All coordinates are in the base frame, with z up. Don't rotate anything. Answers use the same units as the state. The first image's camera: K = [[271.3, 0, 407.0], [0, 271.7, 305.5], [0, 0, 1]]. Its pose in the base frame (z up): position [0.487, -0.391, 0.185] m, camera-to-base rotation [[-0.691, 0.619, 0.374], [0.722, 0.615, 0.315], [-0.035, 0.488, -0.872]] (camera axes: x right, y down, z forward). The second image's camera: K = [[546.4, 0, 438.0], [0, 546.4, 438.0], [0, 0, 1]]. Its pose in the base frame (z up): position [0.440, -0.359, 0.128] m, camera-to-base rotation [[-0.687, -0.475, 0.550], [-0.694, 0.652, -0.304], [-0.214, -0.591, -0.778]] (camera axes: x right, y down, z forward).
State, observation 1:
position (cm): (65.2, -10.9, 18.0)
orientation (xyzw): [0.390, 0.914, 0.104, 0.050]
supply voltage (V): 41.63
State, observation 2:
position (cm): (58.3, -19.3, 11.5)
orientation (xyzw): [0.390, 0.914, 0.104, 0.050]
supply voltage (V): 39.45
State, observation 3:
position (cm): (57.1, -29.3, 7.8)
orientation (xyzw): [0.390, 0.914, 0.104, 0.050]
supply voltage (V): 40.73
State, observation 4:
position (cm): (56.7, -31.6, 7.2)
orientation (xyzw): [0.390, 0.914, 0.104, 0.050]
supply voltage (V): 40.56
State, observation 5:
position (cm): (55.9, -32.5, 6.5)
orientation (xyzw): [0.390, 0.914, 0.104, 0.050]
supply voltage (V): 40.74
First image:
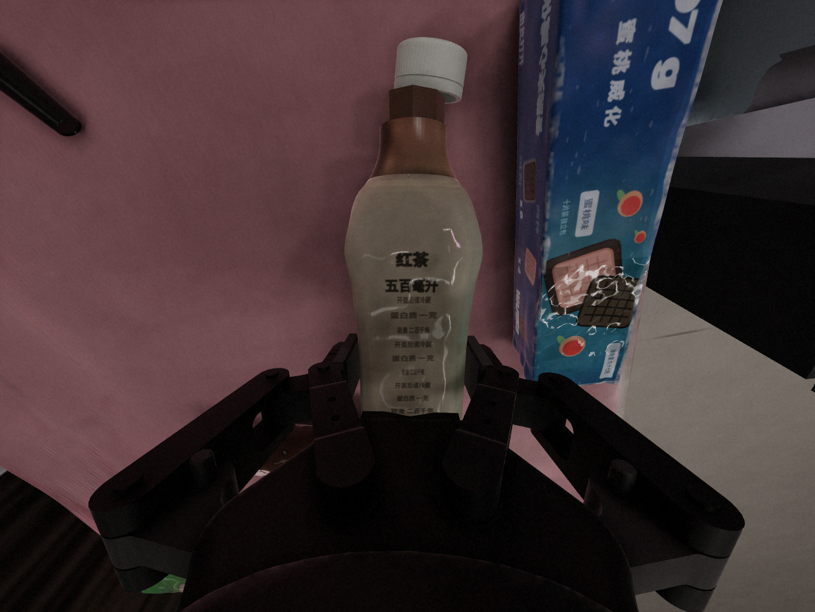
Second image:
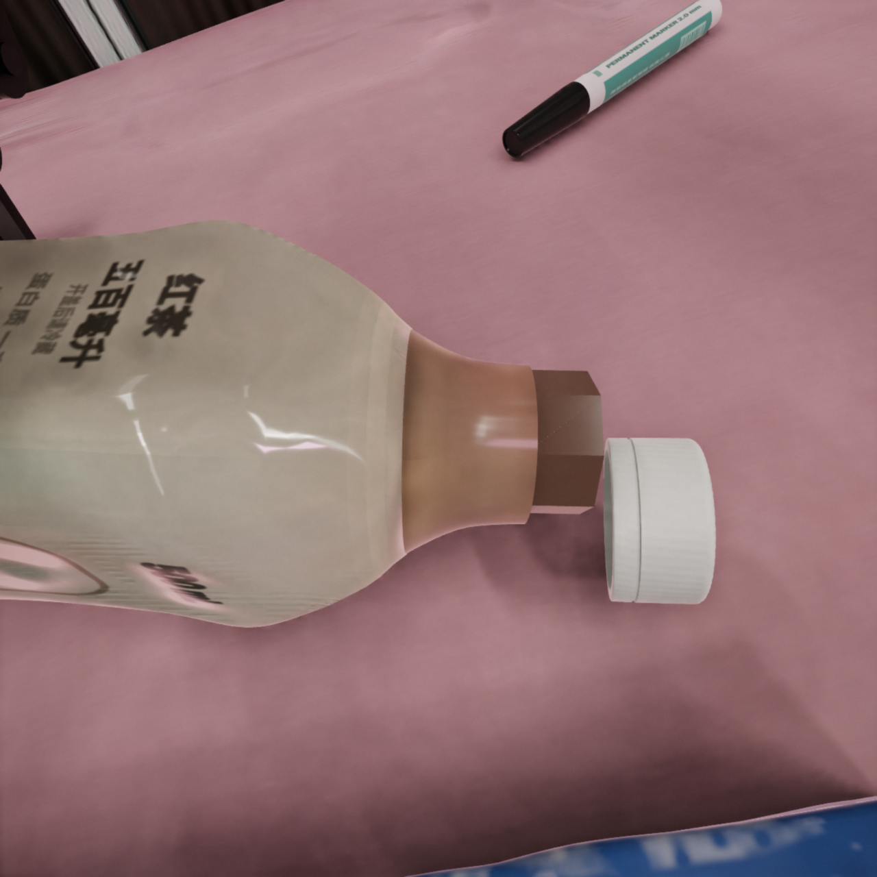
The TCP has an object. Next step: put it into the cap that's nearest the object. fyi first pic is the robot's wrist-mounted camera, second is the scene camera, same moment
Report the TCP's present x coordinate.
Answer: 55.9 cm
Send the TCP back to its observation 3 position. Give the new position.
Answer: (57.1, -29.3, 7.8)
